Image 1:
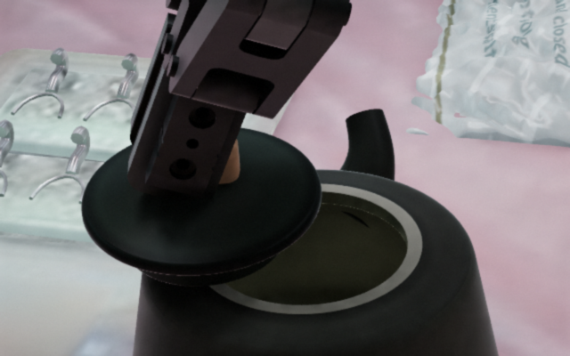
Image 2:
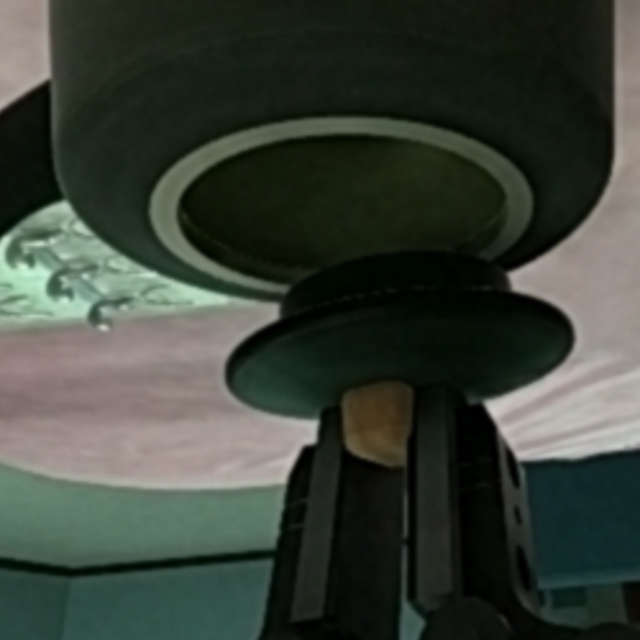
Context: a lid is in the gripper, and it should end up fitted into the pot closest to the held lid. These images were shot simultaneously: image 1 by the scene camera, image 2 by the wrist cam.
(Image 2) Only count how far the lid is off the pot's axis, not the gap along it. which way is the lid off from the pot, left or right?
right

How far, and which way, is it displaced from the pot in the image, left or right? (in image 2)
8 mm right

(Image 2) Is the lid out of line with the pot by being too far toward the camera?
No

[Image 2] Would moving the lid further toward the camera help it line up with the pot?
Yes

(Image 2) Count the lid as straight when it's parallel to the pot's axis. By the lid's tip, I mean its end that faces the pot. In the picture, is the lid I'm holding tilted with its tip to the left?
Yes

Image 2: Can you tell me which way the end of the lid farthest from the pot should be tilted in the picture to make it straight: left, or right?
Left

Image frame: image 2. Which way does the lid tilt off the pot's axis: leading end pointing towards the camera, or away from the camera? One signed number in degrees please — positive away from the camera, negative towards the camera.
1

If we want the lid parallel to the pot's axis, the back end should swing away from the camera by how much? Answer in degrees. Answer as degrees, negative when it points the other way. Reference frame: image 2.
1
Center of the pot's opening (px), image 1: [307, 245]
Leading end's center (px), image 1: [205, 235]
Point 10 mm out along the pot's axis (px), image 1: [305, 212]
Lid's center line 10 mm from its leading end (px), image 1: [202, 203]
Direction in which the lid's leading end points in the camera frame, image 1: [0.06, 0.81, 0.58]
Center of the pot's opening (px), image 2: [347, 225]
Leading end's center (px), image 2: [396, 301]
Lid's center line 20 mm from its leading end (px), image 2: [408, 411]
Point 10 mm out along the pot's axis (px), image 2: [348, 285]
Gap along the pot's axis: 3 mm
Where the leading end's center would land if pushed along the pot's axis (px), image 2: [396, 285]
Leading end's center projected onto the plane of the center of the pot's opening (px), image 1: [206, 245]

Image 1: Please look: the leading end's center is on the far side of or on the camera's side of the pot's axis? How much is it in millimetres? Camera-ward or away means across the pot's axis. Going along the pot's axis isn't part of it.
Far side, 4 mm

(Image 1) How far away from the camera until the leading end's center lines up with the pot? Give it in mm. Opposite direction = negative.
-4
